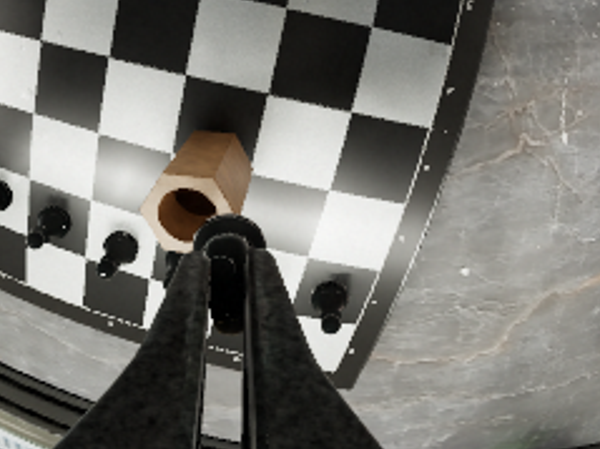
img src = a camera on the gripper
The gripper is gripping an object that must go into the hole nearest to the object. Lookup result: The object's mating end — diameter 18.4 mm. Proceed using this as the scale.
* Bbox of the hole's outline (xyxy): [157, 188, 218, 242]
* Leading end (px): [229, 241]
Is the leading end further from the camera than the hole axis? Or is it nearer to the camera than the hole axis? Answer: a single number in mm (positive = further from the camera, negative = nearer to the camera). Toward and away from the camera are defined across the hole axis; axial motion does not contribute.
-10.1
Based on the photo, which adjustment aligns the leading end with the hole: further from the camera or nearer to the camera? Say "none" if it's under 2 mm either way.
Further
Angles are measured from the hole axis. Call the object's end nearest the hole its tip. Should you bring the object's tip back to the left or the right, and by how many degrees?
The right, 7°
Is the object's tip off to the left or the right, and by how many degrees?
The left, 7°
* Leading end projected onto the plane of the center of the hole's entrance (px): [240, 205]
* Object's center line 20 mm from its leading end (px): [228, 287]
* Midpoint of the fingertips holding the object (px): [228, 272]
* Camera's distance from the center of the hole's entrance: 14.5 cm
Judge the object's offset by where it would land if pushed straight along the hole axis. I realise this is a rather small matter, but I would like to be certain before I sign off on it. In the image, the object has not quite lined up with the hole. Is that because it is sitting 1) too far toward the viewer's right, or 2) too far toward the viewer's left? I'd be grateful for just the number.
1
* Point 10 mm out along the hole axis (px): [179, 231]
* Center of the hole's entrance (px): [187, 216]
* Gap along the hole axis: 21.1 mm
